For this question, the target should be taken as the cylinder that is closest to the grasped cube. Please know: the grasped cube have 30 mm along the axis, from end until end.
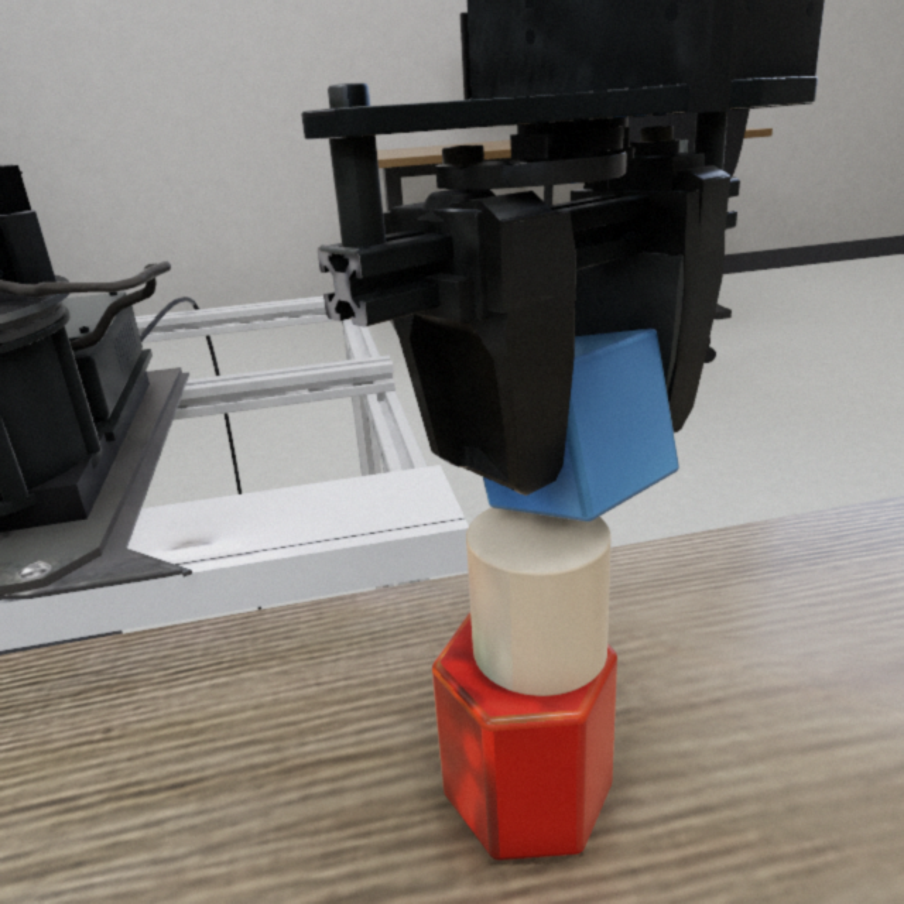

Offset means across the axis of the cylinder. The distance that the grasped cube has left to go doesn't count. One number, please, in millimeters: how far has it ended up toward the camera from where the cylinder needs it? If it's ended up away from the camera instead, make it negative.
-10 mm
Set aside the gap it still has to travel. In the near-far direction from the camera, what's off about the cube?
It's too far from the camera.
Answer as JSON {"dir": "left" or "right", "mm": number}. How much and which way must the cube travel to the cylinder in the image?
{"dir": "left", "mm": 9}
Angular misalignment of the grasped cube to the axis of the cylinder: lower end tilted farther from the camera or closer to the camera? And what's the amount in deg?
10 degrees closer
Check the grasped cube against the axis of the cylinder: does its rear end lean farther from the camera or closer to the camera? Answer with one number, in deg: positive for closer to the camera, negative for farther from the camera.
-10
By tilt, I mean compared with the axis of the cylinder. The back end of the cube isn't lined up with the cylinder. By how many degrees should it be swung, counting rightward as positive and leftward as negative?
+11°
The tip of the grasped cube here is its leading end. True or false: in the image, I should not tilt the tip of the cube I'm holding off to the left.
False
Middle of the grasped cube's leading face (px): [583, 490]
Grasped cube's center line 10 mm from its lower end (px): [574, 444]
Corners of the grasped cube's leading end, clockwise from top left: [486, 508], [577, 463], [682, 470], [590, 524]
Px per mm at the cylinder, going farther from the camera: 2.6
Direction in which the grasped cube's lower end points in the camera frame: [0.23, 0.95, 0.23]
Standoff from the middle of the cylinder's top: 4 mm
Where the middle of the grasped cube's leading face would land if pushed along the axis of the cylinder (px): [583, 508]
